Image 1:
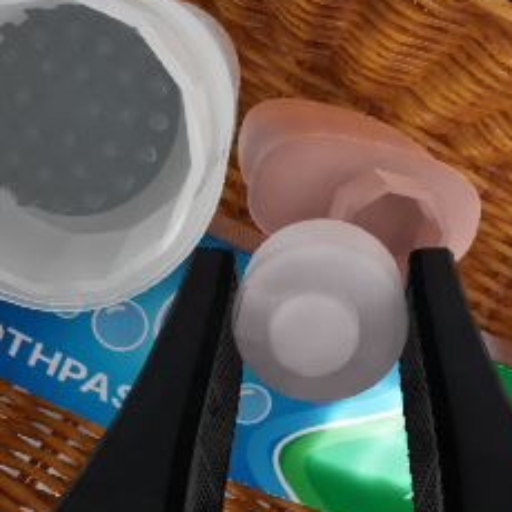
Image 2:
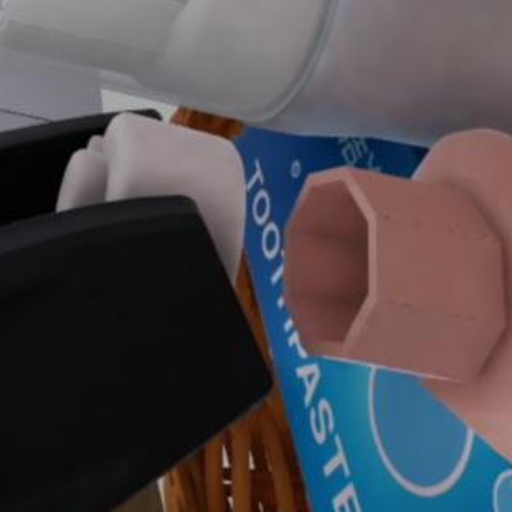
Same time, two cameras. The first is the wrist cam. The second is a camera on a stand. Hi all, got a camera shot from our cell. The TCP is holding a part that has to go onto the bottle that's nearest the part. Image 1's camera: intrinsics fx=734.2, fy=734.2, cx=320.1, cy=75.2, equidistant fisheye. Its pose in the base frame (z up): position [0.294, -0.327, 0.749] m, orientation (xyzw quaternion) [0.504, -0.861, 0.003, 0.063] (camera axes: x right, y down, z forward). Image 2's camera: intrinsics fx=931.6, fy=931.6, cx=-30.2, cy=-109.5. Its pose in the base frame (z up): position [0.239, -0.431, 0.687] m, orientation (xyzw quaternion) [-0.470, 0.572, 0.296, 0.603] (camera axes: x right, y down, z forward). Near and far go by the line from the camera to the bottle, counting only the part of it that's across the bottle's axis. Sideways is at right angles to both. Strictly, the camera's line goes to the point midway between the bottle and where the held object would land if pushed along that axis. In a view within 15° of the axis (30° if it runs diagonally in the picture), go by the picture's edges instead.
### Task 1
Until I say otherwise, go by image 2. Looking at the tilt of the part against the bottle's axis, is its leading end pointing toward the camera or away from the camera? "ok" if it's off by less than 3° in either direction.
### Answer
Toward

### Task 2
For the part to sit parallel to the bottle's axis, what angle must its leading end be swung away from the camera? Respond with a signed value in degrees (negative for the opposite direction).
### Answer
8

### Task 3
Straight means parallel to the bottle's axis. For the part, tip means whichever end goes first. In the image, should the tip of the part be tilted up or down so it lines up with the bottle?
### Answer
up

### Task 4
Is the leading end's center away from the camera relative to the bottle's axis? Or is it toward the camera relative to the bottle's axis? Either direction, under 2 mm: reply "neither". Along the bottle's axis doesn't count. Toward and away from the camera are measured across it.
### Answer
Away

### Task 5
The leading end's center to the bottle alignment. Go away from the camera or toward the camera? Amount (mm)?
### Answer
Toward, 14 mm
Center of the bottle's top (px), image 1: [394, 241]
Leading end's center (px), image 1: [322, 293]
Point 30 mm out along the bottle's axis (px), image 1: [442, 304]
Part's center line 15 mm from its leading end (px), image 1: [319, 328]
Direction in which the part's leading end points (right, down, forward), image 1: [0.03, -0.05, 1.00]
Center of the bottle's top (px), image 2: [326, 260]
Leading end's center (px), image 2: [212, 245]
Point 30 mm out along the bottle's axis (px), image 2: [56, 206]
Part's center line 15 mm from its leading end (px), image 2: [91, 212]
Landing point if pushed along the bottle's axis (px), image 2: [263, 255]
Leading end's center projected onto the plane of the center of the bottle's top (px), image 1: [318, 279]

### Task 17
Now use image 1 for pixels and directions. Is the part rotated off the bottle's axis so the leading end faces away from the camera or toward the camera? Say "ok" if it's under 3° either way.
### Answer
Away
